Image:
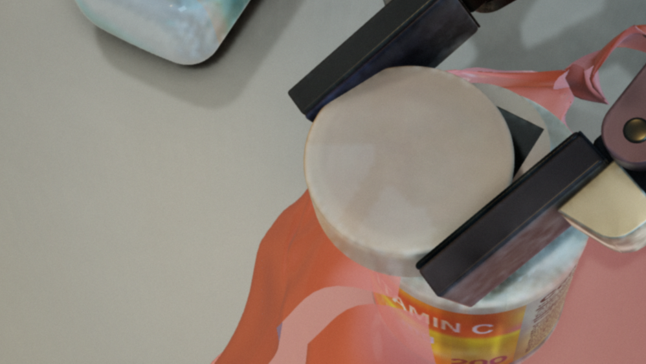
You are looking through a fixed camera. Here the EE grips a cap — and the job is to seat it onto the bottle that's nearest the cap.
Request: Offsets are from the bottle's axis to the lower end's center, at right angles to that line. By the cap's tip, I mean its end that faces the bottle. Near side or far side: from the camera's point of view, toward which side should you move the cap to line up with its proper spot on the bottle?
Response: Far side

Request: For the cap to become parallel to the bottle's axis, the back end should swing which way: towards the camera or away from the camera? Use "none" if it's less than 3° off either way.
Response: none

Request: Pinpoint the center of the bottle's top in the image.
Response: (476,144)

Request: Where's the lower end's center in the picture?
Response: (409,182)

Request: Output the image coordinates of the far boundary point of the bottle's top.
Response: (475,82)

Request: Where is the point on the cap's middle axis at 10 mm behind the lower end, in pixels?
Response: (407,160)

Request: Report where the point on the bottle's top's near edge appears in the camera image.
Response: (476,211)

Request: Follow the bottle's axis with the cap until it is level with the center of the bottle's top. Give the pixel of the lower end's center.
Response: (411,207)

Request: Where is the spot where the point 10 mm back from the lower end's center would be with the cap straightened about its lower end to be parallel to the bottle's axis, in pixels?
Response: (408,159)
